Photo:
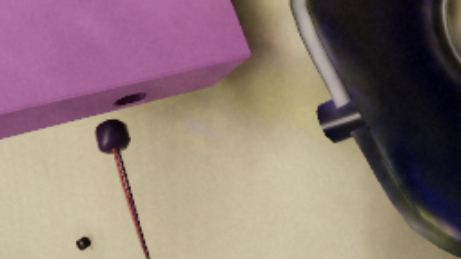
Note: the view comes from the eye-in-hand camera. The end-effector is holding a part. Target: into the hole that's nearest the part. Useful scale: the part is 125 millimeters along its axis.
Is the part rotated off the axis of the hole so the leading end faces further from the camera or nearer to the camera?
Further
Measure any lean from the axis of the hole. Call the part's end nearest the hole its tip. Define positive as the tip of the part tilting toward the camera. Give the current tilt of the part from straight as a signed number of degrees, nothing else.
-15
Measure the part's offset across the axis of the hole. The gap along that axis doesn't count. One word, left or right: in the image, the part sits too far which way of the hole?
left
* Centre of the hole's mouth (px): [131, 99]
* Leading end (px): [109, 124]
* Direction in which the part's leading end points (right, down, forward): [-0.31, -0.86, 0.40]
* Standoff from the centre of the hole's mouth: 3.7 mm
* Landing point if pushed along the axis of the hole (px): [103, 107]
